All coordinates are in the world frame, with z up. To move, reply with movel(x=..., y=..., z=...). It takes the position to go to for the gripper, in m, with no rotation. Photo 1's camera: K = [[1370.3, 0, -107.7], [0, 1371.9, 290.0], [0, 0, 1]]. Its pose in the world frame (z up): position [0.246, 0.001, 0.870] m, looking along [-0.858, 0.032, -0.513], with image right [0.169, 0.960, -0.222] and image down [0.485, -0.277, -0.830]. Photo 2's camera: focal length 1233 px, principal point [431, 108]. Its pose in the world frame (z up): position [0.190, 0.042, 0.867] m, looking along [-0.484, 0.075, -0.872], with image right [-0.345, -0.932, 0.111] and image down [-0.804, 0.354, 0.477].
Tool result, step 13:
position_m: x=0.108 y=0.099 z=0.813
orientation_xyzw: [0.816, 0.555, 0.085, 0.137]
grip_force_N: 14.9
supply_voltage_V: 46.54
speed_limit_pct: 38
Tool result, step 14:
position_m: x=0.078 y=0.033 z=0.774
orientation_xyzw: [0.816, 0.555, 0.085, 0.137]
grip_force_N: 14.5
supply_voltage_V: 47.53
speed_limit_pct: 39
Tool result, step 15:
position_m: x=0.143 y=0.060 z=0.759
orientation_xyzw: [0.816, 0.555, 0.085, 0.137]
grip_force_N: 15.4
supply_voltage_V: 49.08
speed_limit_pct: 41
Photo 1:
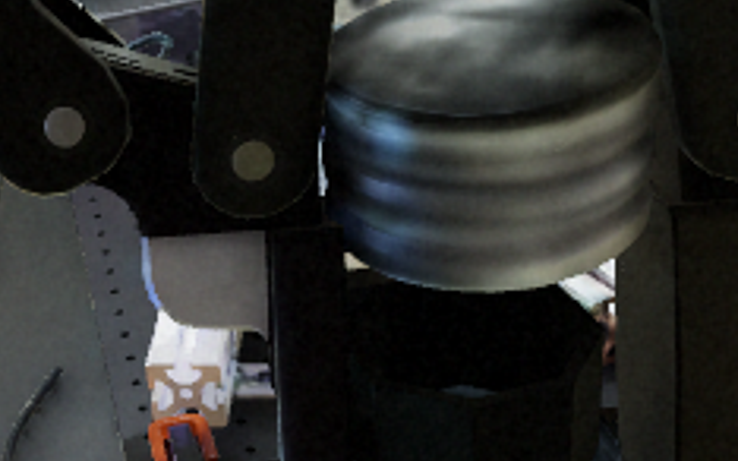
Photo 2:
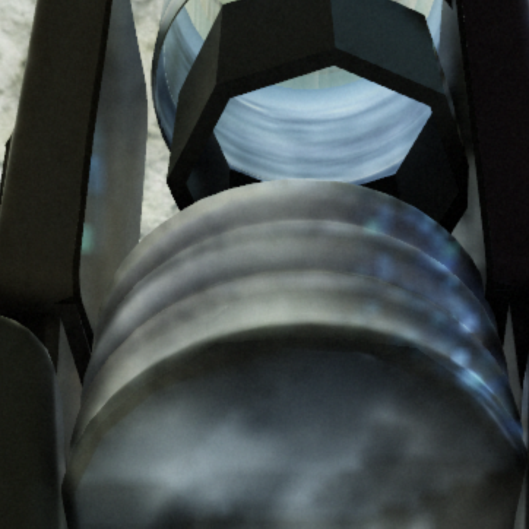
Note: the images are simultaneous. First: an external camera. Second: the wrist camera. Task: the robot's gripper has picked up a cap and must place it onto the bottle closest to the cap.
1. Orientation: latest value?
[0.816, 0.555, 0.085, 0.137]
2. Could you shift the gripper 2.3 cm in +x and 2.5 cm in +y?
movel(x=0.166, y=0.085, z=0.759)
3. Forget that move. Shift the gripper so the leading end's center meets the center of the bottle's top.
movel(x=0.149, y=0.055, z=0.750)
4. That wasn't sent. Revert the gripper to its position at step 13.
movel(x=0.108, y=0.099, z=0.813)
